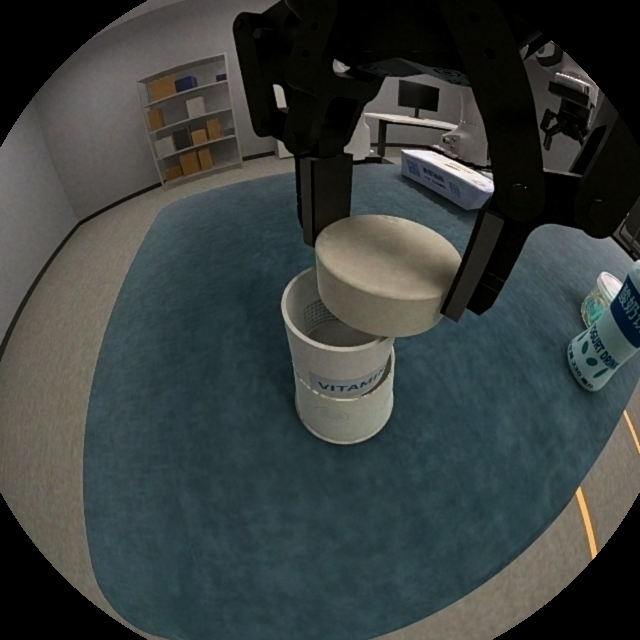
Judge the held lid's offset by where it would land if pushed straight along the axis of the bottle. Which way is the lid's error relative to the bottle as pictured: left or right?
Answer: Right

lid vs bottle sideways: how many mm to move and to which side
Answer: 15.6 mm, left

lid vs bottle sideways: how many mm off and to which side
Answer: 15.6 mm, right

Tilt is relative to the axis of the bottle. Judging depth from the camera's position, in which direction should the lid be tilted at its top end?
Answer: Toward the camera's position

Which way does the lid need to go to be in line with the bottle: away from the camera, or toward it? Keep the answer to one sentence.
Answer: It needs to go toward the camera.

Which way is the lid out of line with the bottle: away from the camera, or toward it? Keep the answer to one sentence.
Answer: It is out of line away from the camera.

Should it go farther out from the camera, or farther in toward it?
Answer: Farther in toward the camera, 7.5 mm.
